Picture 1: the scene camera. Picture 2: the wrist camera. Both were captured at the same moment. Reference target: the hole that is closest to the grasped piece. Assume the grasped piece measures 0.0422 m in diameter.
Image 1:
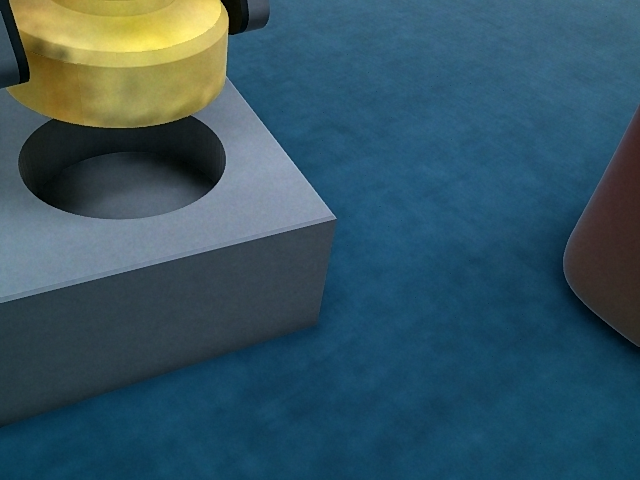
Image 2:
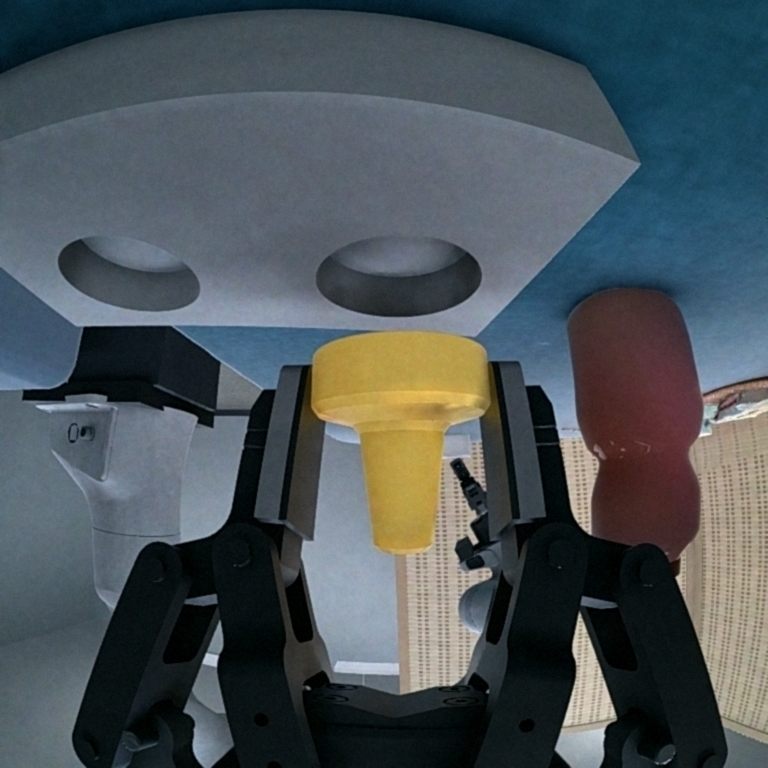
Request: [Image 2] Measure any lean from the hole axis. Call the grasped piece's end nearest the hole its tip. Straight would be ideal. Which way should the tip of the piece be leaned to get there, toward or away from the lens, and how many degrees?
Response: Away from the lens, 3°

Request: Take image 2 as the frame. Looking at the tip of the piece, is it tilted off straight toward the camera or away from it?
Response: Toward
